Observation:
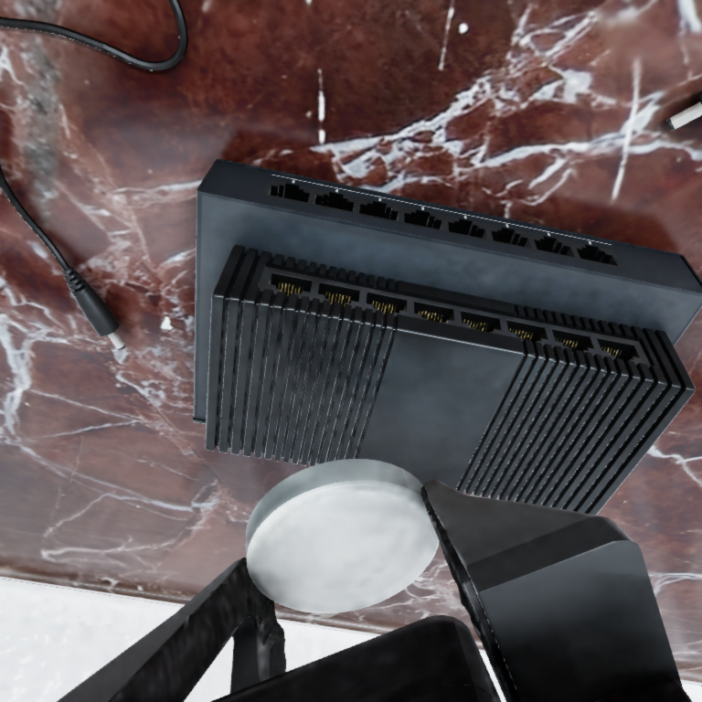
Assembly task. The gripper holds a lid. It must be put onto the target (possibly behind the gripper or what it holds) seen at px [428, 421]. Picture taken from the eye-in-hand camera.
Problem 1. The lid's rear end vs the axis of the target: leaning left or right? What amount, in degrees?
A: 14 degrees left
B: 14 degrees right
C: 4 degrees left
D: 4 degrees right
B
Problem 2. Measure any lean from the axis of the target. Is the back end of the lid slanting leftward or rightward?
It slants rightward.
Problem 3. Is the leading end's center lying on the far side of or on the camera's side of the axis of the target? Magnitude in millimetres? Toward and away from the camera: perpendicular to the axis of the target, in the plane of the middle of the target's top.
4.6 mm to the camera's side
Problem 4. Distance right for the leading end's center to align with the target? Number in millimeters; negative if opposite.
+24.0
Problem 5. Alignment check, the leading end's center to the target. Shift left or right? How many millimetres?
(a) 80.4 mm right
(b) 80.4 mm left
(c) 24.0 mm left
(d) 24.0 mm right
d
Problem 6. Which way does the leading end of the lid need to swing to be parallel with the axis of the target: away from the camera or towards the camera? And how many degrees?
7 degrees towards
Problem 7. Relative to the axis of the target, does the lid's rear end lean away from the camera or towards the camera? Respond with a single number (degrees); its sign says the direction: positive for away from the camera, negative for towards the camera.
-7
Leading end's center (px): [340, 527]
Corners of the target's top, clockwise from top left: [210, 291], [699, 387], [593, 519], [203, 449]
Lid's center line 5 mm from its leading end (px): [344, 543]
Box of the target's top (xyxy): [203, 291, 699, 519]
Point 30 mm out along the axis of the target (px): [432, 500]
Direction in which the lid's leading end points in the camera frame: [-0.18, -0.53, 0.83]
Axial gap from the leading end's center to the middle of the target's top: 42.9 mm
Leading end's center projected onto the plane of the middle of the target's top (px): [352, 408]
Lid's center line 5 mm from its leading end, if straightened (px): [339, 544]
